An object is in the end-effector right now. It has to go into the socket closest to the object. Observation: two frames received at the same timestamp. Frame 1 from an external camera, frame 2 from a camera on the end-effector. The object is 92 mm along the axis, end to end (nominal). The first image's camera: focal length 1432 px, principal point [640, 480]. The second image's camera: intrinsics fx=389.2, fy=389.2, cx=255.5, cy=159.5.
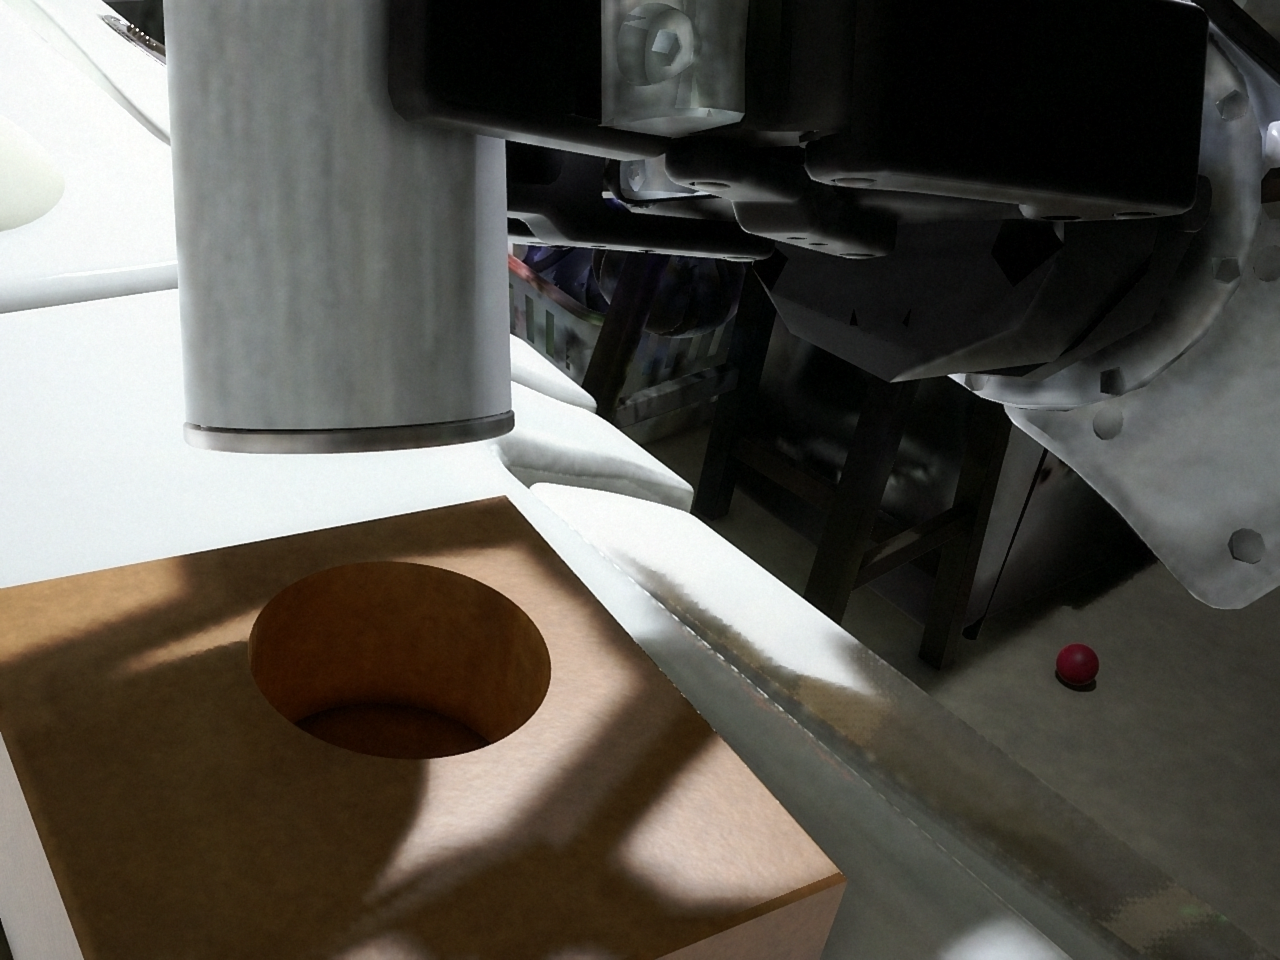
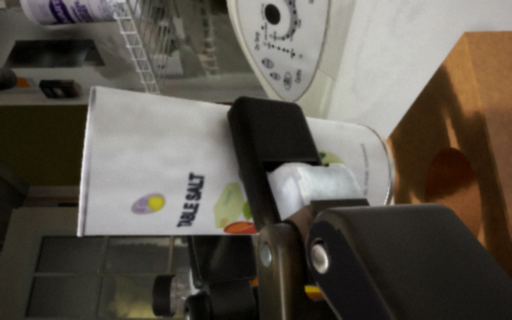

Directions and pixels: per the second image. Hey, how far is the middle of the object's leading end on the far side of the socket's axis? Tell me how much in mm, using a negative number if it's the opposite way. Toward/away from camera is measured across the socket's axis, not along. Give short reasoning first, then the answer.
The second image: leading end at [354, 179], socket at [448, 203]
The first image: leading end at [352, 435], socket at [402, 651]
Let g be the gap along the axis, d the offset away from the second image's camera, and s the offset downward in the second image
s ≈ -9.3 mm
In the second image it looks 30.8 mm out along the axis: 0.9 g + 0.43 d + 0.01 s = 30.8
In the first image it looks 26.3 mm out along the axis: 0.77 g - 0.62 d + 0.14 s = 26.3
Solving: g = 34.9 mm, d = -1.2 mm
=> -1.2

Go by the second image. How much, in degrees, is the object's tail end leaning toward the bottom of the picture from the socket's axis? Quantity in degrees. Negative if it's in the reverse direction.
-4

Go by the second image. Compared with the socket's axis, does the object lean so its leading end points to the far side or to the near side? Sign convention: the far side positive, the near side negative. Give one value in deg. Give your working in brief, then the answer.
If it were straight, the object would be seen about 77° from end-on
It's seen about 51° from end-on
Its tail end leans 77 - 51 = 26° to the near side, so its leading end points to the far side
=> 26

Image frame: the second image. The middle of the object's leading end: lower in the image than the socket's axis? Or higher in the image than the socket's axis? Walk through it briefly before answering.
Leading end at [354, 179], socket at [448, 203]
Gap along the axis ≈ 34.7 mm
Pushed straight in, it lands at [448, 178]
Its miss has a component of 25.2 px toward the top of the picture
Scale that way ≈ 2.72 px/mm
Offset = 25.2 / 2.72 = 9.3 mm
=> Higher
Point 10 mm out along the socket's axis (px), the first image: [409, 594]
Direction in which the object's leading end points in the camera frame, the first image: [0.02, 0.99, 0.14]
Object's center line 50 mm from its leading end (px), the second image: [227, 168]
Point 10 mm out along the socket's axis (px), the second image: [421, 204]
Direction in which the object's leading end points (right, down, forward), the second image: [0.91, 0.09, 0.42]
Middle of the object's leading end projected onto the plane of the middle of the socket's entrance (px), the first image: [334, 649]
